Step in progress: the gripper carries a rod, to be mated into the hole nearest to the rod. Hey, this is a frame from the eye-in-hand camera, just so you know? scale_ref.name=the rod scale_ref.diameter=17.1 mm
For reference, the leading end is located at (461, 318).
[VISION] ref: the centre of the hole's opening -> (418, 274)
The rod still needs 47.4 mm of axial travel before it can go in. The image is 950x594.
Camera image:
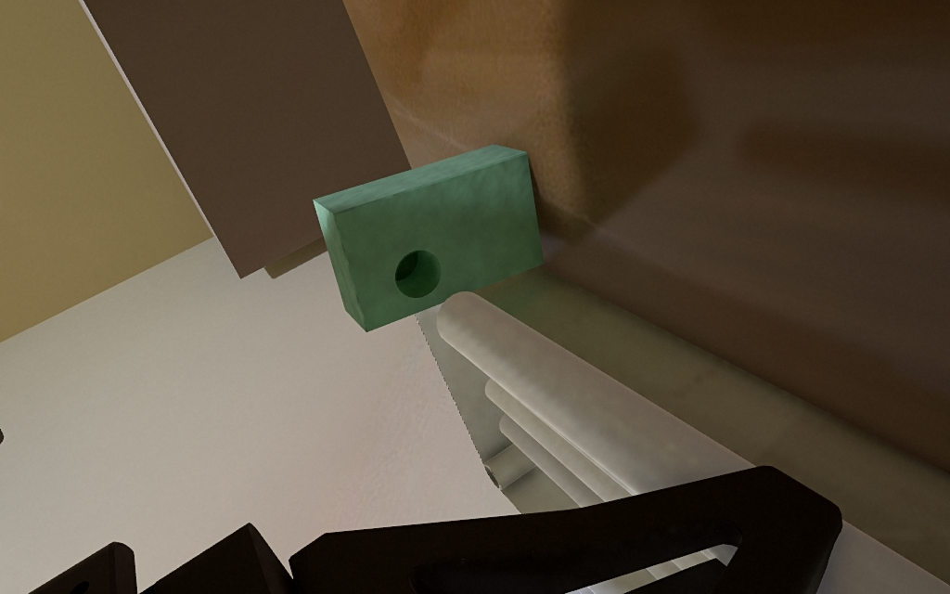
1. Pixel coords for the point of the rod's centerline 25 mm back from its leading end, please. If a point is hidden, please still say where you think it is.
(502, 346)
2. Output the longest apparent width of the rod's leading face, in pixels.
56
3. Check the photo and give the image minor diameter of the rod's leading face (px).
47
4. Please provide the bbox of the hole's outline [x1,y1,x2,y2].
[395, 250, 441, 298]
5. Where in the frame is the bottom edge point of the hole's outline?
(419, 297)
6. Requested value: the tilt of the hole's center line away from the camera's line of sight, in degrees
28
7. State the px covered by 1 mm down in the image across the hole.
2.6
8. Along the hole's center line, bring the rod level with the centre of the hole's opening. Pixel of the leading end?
(404, 276)
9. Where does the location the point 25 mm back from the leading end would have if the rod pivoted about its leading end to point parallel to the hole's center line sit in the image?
(501, 347)
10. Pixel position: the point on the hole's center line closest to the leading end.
(477, 315)
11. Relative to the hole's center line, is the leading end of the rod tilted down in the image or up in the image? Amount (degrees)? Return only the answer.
0°
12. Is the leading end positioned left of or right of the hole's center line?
left
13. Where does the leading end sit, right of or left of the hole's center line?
left
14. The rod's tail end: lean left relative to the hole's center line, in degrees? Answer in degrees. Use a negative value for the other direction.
0
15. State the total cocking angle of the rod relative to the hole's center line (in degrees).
1
